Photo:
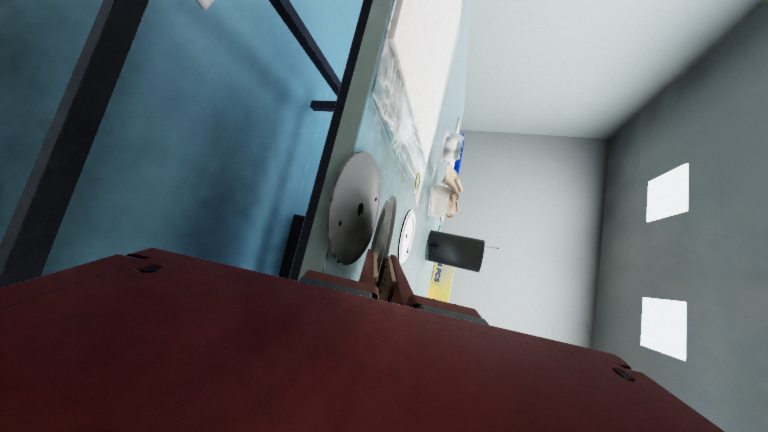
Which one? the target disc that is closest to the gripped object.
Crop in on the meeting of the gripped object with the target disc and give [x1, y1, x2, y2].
[170, 120, 480, 430]
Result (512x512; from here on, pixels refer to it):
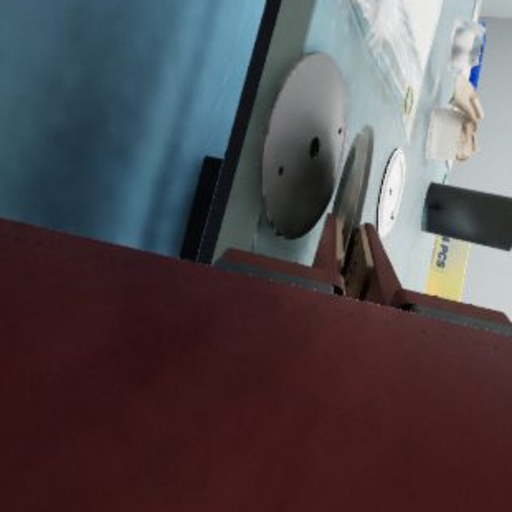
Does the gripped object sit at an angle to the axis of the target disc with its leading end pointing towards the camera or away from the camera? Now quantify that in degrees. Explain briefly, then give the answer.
If it were straight, the gripped object would be seen about 71° from end-on
It's seen about 95° from end-on
Its tail end leans 95 - 71 = 24° away from the camera, so its leading end points towards the camera
Answer: towards, 24 degrees
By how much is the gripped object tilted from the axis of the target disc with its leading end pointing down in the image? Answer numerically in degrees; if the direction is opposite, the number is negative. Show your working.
Leading end at [335, 218]
10 mm back along its center line: [355, 223]
If it were straight, that would be at [355, 223]
The difference has a component of 0.9 px down in the image
At about 2.13 px/mm, that's 0.9 / 2.13 = 0.4 mm
Its tail end leans asin(0.4 / 10) = 2° that way, so its leading end points up in the image
Answer: -2
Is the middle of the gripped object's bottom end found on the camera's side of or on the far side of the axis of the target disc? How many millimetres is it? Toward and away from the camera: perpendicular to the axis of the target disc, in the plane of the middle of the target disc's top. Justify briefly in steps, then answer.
Leading end at [335, 218], target disc at [315, 148]
Gap along the axis ≈ 19.7 mm
Pushed straight on, it lands at [298, 209]
Its miss has a component of 2.8 px towards the camera
Scale that way ≈ 0.81 px/mm
Offset = 2.8 / 0.81 = 3.5 mm
Answer: camera's side, 3.5 mm
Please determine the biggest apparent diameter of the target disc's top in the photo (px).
189 px
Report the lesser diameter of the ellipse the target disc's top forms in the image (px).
78 px
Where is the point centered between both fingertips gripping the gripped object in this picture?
[342, 248]
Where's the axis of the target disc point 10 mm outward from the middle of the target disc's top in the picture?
[333, 151]
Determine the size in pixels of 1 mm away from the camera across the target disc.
0.8
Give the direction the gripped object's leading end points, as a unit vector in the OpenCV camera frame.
[-0.96, -0.25, -0.09]
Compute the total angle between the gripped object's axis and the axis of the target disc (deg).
23 degrees
